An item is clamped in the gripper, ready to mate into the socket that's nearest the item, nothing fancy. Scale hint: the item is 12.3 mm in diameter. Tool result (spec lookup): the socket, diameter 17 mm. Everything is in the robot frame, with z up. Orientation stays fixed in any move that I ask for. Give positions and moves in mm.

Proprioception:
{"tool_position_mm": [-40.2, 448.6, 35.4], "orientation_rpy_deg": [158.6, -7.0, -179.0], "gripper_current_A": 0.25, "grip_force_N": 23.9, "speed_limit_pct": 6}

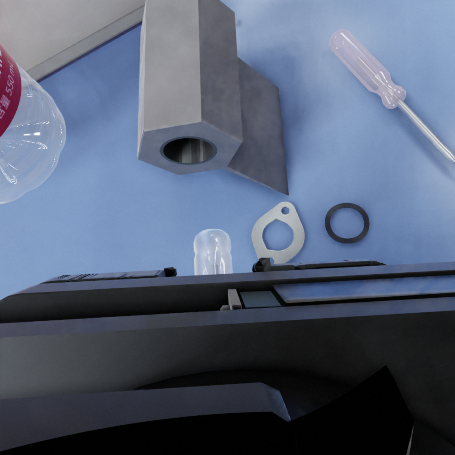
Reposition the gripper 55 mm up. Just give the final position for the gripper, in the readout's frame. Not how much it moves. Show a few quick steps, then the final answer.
Now at [-40.2, 448.6, 35.4]
Move by [0.0, 0.0, 55.0]
x: -40.2 + 0.0 = -40.2
y: 448.6 + 0.0 = 448.6
z: 35.4 + 55.0 = 90.4
=> [-40.2, 448.6, 90.4]
